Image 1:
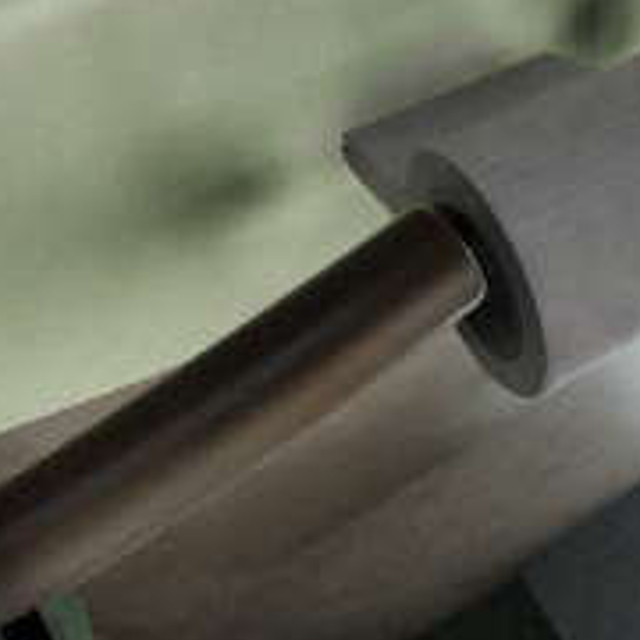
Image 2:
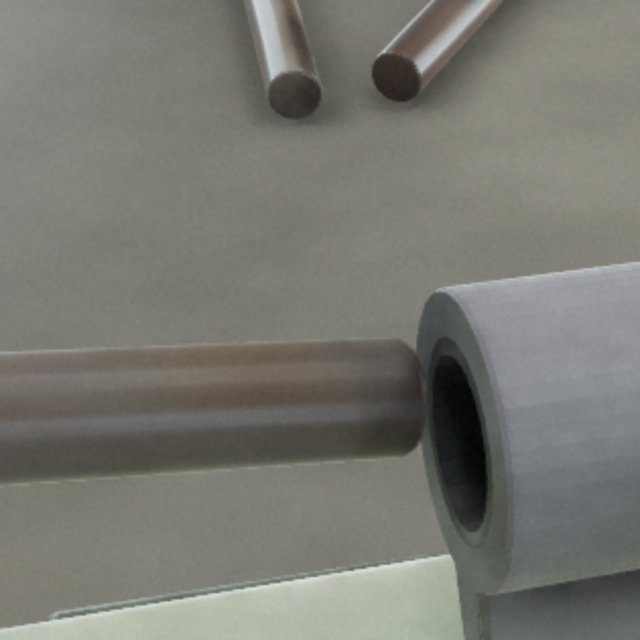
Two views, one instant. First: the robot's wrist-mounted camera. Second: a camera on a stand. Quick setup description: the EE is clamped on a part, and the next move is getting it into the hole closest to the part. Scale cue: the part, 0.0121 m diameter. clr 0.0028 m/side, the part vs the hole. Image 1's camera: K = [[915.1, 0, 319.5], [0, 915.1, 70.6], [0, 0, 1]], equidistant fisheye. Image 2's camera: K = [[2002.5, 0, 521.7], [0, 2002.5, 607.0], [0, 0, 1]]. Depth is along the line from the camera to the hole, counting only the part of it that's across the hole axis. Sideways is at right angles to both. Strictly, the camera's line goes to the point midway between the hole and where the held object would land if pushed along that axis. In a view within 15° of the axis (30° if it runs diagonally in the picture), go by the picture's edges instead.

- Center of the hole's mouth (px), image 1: (470, 276)
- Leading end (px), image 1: (450, 250)
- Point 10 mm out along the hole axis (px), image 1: (389, 313)
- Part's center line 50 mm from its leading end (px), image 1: (33, 536)
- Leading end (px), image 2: (405, 397)
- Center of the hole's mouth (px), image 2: (458, 443)
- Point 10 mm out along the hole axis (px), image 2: (360, 458)
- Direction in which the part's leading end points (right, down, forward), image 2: [0.88, -0.10, 0.46]
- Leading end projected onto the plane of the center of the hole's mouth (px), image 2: (435, 392)
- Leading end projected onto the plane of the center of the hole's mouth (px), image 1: (477, 237)

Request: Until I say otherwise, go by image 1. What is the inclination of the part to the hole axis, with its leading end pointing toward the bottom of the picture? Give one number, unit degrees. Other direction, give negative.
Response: -12

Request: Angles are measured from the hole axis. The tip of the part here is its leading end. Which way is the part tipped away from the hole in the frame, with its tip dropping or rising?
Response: rising

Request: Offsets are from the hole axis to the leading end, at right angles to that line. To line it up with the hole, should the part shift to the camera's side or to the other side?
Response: the other side

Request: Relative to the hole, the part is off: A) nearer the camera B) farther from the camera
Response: A
